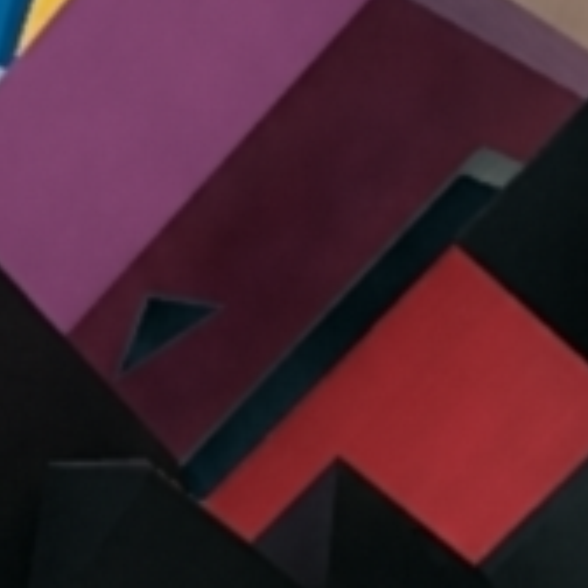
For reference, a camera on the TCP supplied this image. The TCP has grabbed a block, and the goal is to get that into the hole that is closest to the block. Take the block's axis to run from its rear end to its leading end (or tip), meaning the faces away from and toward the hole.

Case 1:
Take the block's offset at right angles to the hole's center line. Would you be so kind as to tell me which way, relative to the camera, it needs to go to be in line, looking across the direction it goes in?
Away from the camera

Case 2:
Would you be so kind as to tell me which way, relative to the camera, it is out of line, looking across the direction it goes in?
Toward the camera
